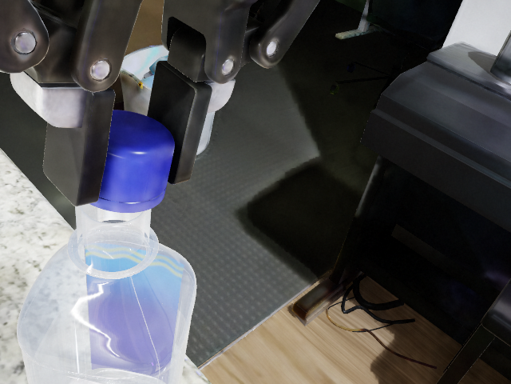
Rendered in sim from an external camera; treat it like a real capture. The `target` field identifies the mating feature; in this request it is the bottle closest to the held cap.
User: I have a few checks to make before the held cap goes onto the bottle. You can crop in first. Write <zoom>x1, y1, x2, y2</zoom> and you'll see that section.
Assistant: <zoom>30, 90, 210, 270</zoom>
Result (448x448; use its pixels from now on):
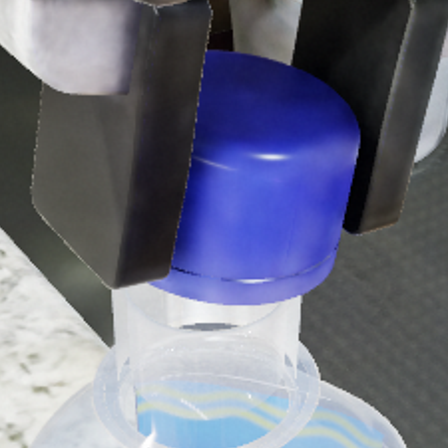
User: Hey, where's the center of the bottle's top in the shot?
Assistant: [208, 277]
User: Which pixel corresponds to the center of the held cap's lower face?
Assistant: [222, 238]
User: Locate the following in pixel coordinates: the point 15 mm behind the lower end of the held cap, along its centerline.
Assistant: [238, 144]
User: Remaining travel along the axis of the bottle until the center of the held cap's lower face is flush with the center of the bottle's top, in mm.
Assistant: 6.2 mm
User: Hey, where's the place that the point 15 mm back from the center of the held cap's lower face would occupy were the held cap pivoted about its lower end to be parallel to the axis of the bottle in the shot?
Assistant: [223, 148]
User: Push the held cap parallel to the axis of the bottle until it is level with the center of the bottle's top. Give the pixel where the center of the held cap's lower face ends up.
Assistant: [222, 273]
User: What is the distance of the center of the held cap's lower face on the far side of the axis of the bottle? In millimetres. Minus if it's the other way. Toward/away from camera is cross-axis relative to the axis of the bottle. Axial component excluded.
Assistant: +0.9
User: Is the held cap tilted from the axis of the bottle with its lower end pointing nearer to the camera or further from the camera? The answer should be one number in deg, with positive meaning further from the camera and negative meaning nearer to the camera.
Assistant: -5
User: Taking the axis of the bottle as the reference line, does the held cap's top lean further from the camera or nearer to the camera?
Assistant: Further
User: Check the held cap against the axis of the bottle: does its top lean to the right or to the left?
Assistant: Right
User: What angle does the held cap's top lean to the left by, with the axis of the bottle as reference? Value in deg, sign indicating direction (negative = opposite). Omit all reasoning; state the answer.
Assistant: -7
